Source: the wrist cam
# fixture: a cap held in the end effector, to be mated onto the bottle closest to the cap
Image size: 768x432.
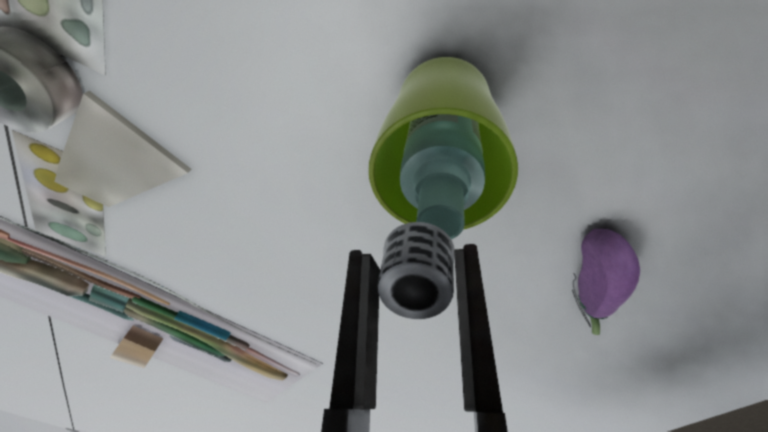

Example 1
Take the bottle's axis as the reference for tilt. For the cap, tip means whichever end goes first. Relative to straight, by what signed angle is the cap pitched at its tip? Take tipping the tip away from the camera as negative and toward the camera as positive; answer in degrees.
-10°
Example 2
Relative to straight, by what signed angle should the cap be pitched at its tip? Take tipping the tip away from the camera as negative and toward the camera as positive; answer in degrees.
+10°
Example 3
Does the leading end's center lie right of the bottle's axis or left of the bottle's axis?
Left
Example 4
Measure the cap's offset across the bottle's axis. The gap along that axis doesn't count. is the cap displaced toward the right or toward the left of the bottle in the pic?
toward the left
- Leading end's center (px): (418, 252)
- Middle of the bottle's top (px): (440, 223)
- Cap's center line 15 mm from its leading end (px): (416, 277)
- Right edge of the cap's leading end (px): (454, 254)
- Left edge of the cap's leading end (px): (383, 249)
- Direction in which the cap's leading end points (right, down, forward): [0.14, -0.50, 0.85]
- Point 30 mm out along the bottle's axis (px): (438, 278)
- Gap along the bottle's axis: 17 mm
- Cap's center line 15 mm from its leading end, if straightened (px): (416, 282)
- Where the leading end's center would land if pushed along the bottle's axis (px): (421, 222)
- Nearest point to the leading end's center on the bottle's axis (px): (439, 253)
